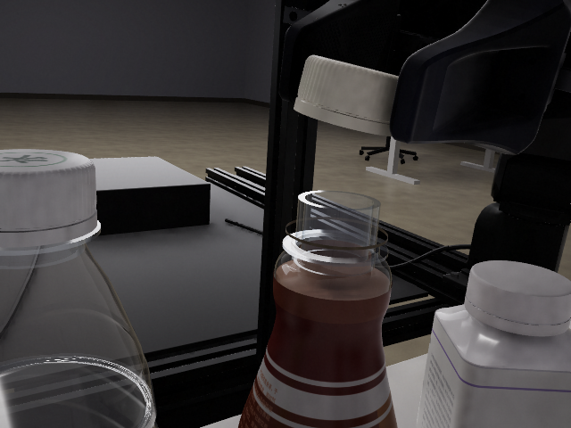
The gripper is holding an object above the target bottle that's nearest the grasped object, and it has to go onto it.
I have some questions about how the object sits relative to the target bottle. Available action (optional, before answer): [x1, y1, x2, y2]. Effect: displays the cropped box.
[260, 0, 490, 230]
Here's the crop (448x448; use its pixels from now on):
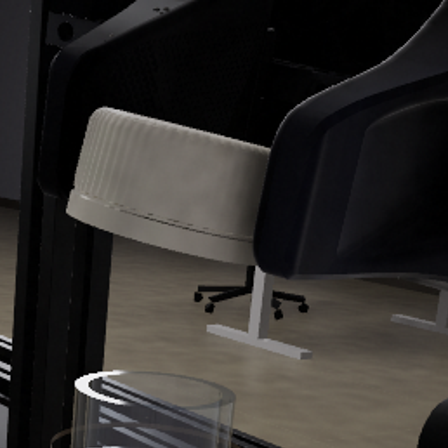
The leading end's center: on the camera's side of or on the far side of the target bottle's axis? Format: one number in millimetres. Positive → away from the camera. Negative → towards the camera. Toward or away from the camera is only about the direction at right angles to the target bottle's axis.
0
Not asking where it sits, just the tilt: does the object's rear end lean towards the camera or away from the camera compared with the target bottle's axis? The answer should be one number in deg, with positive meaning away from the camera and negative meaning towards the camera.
-1
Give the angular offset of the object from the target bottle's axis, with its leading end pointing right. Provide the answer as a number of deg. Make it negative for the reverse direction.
-10
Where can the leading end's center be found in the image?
(167, 236)
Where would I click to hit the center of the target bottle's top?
(155, 389)
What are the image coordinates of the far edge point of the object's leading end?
(168, 225)
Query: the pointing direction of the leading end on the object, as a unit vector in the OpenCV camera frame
[-0.24, 0.93, 0.28]
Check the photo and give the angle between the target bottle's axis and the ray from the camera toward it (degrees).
77°
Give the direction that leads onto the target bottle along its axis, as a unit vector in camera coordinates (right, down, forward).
[-0.06, 0.96, 0.26]
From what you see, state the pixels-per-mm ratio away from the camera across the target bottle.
1.5
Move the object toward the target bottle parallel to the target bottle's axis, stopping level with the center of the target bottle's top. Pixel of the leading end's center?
(153, 389)
